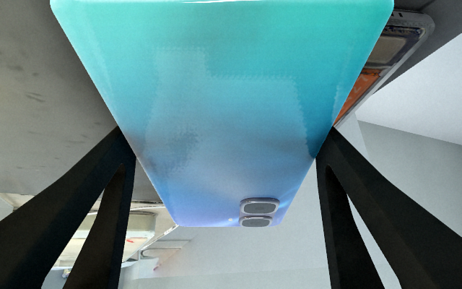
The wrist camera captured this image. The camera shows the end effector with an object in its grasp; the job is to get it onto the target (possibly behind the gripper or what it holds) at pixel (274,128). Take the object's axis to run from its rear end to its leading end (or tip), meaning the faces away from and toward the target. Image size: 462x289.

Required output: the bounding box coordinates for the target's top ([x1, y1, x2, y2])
[206, 66, 382, 161]

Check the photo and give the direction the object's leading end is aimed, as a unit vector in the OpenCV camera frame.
[0.00, -0.85, 0.53]

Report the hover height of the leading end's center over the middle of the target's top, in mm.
22.7

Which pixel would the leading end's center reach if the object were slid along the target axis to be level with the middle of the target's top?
[223, 126]

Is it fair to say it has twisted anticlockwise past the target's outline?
Yes

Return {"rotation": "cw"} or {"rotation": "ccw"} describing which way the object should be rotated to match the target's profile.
{"rotation": "cw"}

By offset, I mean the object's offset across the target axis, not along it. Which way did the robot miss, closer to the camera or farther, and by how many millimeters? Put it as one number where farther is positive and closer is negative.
-7.3 mm

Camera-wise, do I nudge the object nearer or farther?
farther

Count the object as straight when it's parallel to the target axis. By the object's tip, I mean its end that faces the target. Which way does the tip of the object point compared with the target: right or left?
Right

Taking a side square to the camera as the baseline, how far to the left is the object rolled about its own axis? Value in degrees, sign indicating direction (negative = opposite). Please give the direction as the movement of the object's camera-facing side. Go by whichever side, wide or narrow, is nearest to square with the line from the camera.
0.9

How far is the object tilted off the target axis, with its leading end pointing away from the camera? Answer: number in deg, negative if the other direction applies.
6.5

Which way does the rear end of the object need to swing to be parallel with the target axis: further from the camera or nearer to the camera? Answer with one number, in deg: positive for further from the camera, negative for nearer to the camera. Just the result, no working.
6.5

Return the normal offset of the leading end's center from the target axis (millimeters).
25.5
